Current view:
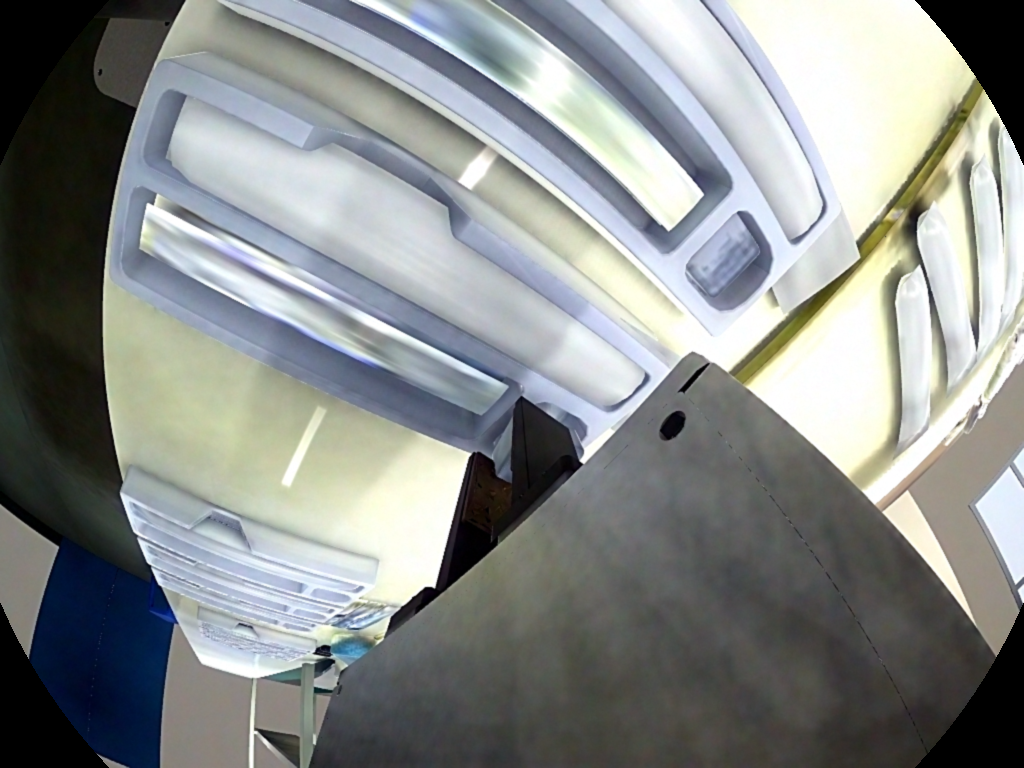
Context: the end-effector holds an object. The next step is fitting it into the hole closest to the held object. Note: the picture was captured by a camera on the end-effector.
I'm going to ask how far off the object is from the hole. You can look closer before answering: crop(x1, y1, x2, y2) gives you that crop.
crop(400, 290, 630, 520)
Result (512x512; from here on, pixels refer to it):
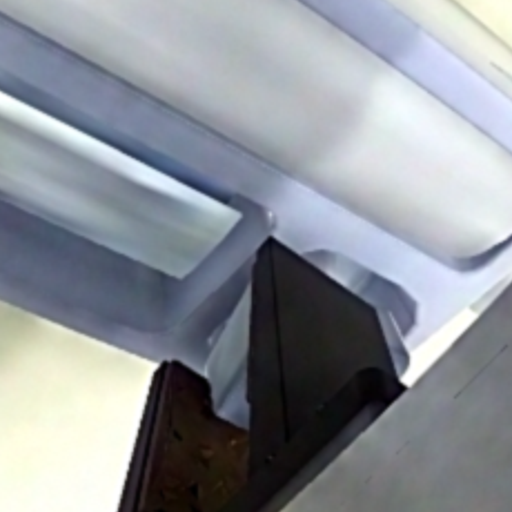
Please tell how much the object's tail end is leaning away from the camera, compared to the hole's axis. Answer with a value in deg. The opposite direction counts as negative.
-11
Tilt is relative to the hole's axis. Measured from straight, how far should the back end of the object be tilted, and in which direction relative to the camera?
11°, away from the camera
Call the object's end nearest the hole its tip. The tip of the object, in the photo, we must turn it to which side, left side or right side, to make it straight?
right
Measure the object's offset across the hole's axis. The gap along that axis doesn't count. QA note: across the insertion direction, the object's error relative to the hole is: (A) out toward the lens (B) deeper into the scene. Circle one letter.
A
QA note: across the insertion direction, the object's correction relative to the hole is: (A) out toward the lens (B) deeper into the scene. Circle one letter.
B
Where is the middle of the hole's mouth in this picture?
[315, 328]
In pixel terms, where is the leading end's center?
[296, 337]
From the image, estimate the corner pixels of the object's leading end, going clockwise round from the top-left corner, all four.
[256, 263], [393, 306], [331, 401], [200, 367]
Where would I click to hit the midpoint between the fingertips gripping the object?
[262, 345]
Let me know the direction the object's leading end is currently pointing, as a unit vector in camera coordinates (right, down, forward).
[-0.14, -0.49, 0.86]
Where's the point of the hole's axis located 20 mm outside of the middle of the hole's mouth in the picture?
[333, 404]
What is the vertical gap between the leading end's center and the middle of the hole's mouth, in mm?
4.7 mm
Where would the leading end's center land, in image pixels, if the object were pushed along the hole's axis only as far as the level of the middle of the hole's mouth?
[293, 320]
